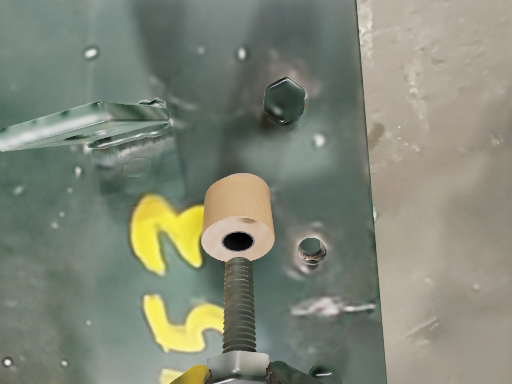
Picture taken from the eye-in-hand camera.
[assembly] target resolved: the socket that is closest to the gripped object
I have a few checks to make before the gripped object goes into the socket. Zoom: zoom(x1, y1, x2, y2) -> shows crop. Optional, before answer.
zoom(140, 154, 370, 384)
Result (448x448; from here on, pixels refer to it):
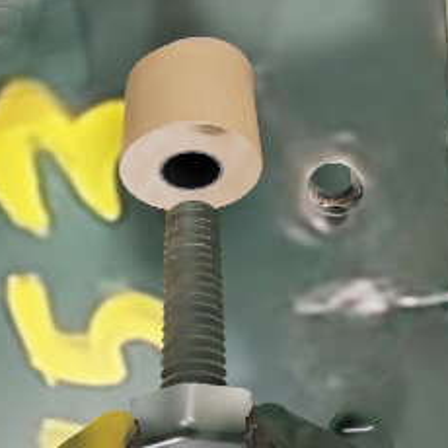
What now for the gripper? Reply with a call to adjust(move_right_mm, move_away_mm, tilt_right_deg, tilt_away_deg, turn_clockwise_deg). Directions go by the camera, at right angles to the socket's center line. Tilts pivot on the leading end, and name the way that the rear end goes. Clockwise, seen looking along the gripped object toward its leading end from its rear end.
adjust(-0.1, 3.2, 1, -1, 0)
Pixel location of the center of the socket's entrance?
(191, 171)
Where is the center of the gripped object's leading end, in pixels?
(192, 213)
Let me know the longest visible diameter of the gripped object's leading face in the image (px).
55 px
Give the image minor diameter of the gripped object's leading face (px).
30 px
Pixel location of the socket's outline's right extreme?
(220, 170)
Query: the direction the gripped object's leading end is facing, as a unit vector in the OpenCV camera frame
[-0.05, -0.69, 0.72]
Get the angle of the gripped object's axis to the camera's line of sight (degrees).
57°
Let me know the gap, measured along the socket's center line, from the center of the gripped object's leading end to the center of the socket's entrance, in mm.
11.5 mm
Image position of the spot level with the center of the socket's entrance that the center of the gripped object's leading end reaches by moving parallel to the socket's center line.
(191, 160)
